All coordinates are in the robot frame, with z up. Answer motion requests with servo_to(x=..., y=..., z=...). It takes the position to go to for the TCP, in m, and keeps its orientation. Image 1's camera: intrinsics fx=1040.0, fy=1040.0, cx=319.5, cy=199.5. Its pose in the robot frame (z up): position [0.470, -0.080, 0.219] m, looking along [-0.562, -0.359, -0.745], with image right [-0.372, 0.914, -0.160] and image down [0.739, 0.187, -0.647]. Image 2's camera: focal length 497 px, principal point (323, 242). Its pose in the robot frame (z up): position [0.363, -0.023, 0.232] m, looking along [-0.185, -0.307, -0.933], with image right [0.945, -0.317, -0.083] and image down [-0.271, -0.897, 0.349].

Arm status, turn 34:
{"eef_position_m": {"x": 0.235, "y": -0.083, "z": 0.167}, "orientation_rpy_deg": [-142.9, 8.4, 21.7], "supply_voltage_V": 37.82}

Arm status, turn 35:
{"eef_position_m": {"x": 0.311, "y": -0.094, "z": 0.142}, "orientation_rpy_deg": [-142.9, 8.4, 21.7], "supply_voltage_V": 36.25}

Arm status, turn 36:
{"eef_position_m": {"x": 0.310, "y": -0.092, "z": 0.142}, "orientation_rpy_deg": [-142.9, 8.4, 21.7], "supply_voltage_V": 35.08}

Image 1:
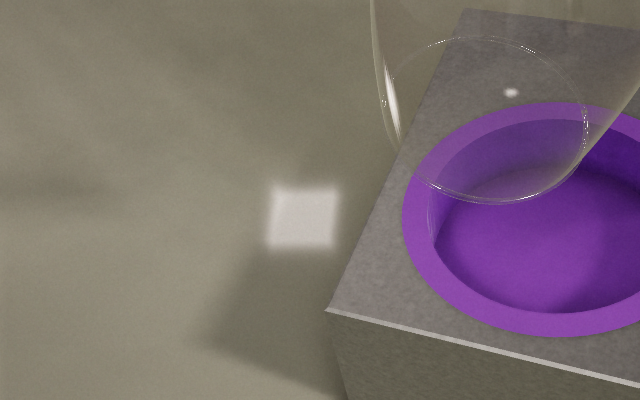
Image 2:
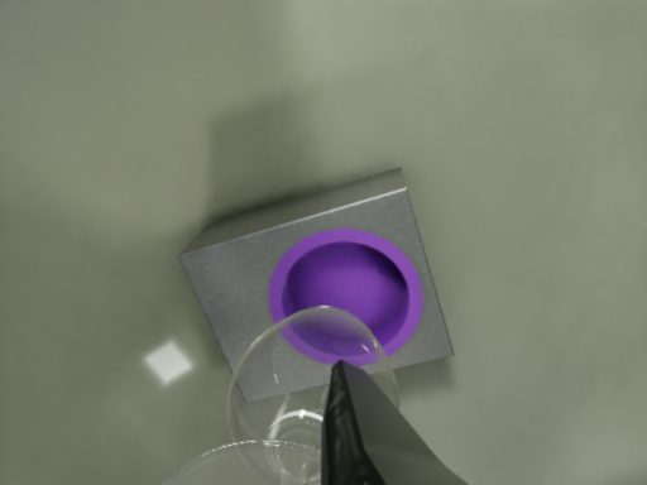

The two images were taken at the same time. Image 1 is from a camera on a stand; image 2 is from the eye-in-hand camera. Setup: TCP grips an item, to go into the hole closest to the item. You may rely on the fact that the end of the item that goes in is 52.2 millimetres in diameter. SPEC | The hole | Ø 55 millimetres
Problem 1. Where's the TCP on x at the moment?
0.310
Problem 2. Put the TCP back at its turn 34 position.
servo_to(x=0.235, y=-0.083, z=0.167)
